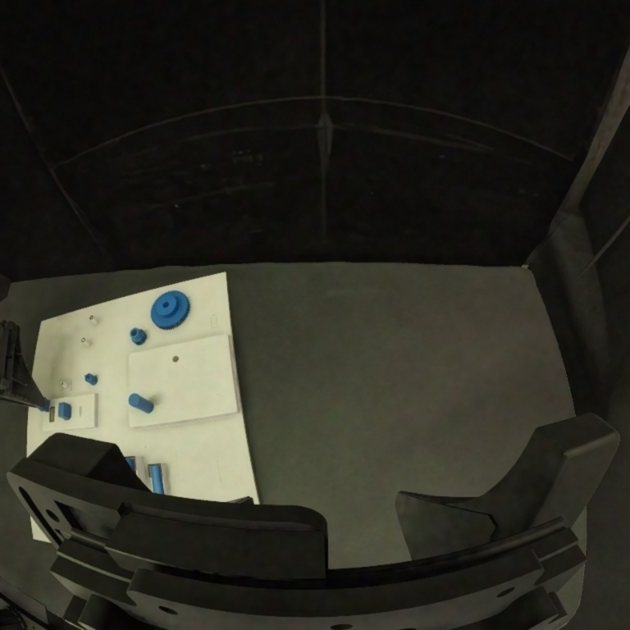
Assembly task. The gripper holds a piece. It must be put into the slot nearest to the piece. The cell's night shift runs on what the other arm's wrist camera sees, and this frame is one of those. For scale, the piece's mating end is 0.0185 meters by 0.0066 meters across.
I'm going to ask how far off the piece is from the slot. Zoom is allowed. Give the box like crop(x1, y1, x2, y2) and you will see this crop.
crop(0, 370, 100, 470)
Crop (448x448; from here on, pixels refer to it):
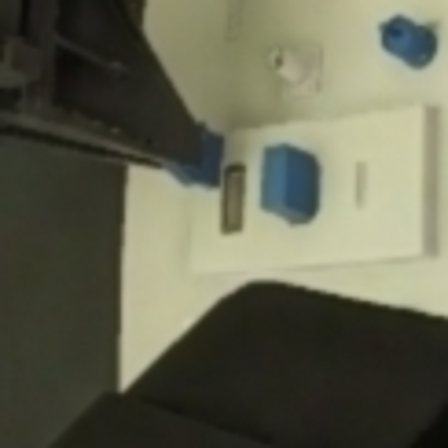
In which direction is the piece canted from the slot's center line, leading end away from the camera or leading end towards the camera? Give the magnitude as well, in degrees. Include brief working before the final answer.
Leading end at [217, 163]
10 mm back along its center line: [195, 154]
If it were straight, that would be at [197, 155]
The difference has a component of 2.7 px away from the camera
At about 1.79 px/mm, that's 2.7 / 1.79 = 1.5 mm
Its tail end leans asin(1.5 / 10) = 9° that way, so its leading end points towards the camera
Answer: 9° towards
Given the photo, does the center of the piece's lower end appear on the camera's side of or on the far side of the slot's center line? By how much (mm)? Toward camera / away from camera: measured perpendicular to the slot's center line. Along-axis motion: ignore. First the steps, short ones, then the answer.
Leading end at [217, 163], slot at [232, 198]
Gap along the axis ≈ 9.5 mm
Pushed straight in, it lands at [235, 171]
Its miss has a component of 4.8 px away from the camera
Scale that way ≈ 1.82 px/mm
Offset = 4.8 / 1.82 = 2.6 mm
Answer: 2.6 mm to the far side
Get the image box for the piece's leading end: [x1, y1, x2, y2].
[209, 136, 224, 190]
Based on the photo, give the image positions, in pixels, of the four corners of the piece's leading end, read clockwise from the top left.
[214, 138], [224, 136], [219, 188], [209, 190]
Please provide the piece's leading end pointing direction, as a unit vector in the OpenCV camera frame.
[0.17, 0.47, 0.86]
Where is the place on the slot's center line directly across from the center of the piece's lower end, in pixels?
[214, 191]
